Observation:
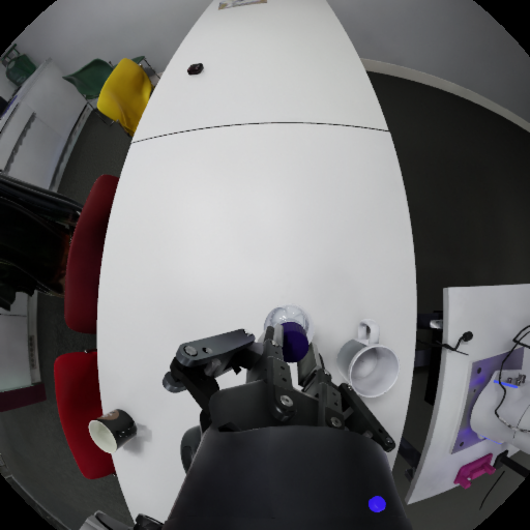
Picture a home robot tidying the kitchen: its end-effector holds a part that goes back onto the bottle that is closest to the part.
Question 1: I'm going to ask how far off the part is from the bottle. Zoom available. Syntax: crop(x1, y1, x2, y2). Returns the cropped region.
crop(230, 290, 340, 400)
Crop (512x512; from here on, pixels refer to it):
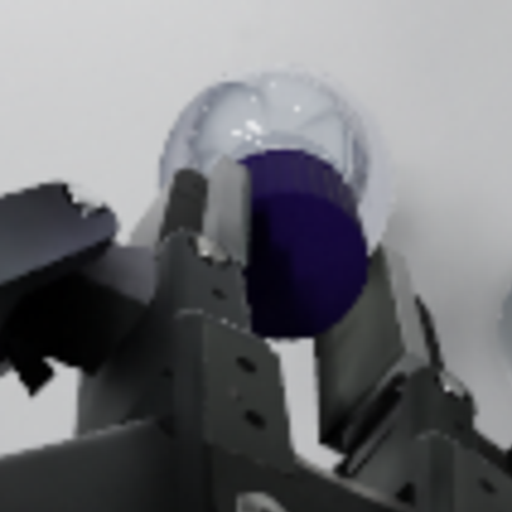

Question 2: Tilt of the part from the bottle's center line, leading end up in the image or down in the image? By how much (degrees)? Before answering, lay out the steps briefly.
Leading end at [279, 218]
20 mm back along its center line: [284, 258]
If it were straight, that would be at [281, 232]
The difference has a component of 26.6 px down in the image
At about 5.53 px/mm, that's 26.6 / 5.53 = 4.8 mm
Its rear end leans asin(4.8 / 20) = 14° that way, so its leading end points up in the image
Final answer: Up, 14°

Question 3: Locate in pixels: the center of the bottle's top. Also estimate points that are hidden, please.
[278, 200]

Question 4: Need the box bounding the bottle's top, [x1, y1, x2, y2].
[209, 131, 347, 267]

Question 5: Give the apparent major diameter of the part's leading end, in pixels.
154 px

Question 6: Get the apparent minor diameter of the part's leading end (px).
140 px

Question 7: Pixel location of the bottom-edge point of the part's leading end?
[278, 287]

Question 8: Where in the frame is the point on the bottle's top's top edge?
[278, 131]

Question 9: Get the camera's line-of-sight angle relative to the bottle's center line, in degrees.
7°

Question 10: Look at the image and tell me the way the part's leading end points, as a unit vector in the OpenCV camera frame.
[0.05, -0.07, 1.00]

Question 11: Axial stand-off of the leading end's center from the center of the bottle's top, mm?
Hard to tell when looking along the axis: probably 11 to 37 mm. A side view would help.

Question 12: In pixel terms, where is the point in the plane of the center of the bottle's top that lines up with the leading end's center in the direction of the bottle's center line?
[277, 198]

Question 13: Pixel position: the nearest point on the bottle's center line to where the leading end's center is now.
[281, 220]
